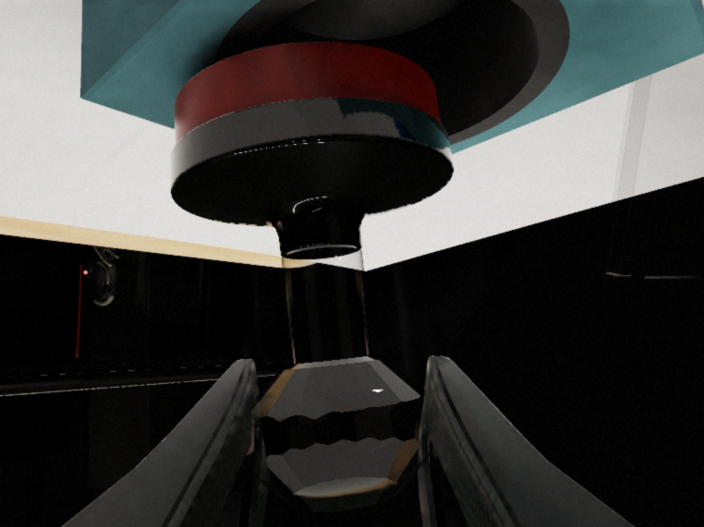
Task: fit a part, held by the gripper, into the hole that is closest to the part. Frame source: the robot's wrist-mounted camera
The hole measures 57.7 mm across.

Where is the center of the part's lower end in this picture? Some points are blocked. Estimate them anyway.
(308, 114)

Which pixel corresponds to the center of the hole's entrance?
(388, 88)

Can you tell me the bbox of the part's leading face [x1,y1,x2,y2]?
[173, 41, 435, 159]

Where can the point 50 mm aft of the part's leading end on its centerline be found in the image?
(333, 374)

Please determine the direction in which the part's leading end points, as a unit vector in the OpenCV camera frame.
[-0.11, -0.98, 0.15]

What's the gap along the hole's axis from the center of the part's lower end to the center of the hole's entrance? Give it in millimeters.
4.7 mm

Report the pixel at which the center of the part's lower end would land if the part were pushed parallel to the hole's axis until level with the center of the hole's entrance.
(306, 92)

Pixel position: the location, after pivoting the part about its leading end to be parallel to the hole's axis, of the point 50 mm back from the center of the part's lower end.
(330, 375)

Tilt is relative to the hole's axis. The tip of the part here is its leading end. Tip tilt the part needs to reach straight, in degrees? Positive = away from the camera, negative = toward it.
+4°

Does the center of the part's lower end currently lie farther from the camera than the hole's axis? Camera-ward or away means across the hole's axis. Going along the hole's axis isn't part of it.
no

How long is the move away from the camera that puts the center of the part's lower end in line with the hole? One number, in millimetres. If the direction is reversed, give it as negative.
1.7

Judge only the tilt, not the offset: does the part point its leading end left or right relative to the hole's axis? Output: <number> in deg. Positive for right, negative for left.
0
